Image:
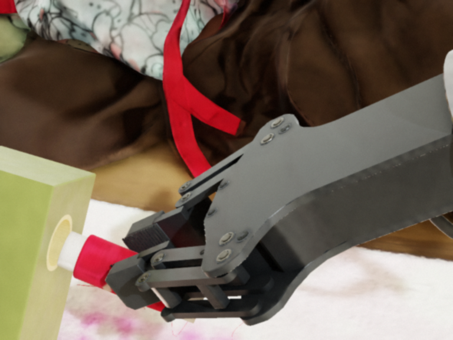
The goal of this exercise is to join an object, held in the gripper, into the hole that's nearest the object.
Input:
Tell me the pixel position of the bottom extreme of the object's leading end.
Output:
(57, 265)
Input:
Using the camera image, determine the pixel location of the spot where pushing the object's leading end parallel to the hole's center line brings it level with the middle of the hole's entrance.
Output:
(59, 246)
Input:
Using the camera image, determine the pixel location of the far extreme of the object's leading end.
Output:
(67, 248)
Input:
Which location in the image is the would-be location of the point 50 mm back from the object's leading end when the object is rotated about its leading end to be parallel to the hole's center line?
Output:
(185, 286)
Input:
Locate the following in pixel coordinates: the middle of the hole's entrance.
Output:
(59, 242)
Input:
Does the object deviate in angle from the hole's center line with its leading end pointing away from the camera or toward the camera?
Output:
toward
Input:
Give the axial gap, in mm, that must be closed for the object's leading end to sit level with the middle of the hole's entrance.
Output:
2 mm
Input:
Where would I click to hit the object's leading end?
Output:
(64, 248)
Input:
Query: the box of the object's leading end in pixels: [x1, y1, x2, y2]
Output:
[56, 230, 72, 265]
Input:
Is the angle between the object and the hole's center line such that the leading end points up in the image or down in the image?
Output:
up
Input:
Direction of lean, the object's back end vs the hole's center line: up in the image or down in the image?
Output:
down
